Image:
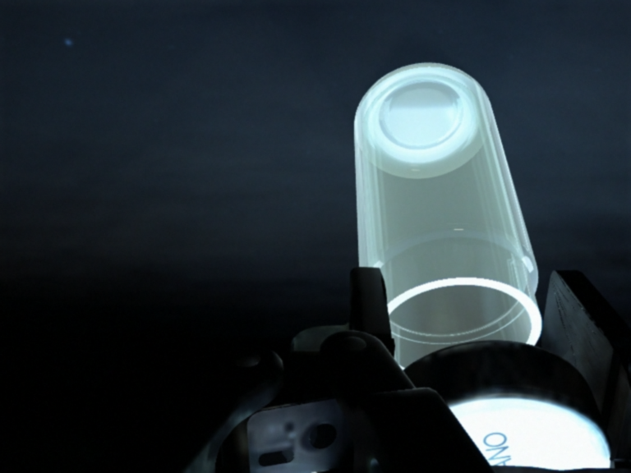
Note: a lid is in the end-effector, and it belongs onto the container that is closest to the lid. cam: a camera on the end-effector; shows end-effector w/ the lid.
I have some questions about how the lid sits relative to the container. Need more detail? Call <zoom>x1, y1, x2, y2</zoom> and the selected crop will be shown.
<zoom>281, 123, 631, 473</zoom>
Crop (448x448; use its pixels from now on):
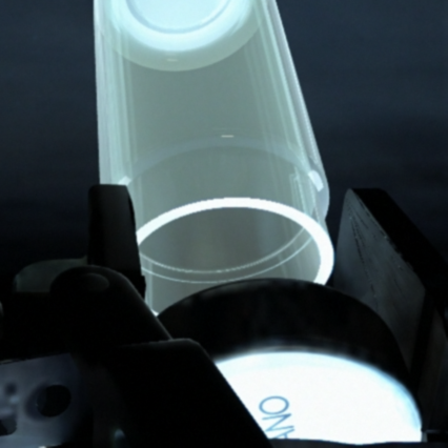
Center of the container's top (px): (223, 271)
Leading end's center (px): (257, 377)
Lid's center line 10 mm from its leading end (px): (268, 429)
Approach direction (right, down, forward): [0.02, -0.69, 0.72]
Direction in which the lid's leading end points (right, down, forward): [0.03, -0.57, 0.82]
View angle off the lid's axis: 50°
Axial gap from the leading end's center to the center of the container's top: 21.9 mm
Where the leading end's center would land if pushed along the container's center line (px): (239, 269)
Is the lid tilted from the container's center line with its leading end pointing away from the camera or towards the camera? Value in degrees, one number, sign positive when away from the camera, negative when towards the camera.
9
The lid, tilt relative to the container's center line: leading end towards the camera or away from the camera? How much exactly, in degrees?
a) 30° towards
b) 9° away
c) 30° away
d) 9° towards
b
